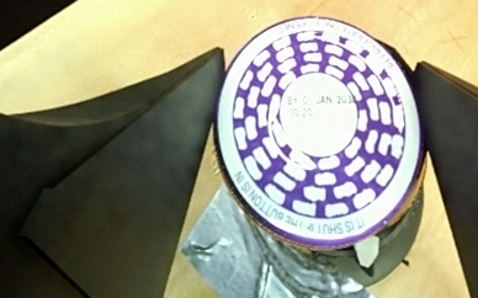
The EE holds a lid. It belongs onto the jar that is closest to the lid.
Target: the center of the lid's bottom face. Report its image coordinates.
(316, 117)
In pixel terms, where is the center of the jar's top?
(343, 106)
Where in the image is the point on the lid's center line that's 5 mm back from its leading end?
(317, 113)
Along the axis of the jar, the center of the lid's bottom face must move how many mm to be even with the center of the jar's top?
7 mm
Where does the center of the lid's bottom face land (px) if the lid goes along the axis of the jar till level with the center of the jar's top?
(315, 123)
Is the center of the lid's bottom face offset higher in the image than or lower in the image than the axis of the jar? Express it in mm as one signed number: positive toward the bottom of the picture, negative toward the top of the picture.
5
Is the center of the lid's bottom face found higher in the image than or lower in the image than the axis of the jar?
lower
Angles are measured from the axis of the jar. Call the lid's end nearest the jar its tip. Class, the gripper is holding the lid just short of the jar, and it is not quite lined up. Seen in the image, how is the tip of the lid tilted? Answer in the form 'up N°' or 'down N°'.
up 2°
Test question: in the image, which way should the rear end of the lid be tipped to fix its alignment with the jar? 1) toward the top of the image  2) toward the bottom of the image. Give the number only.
1
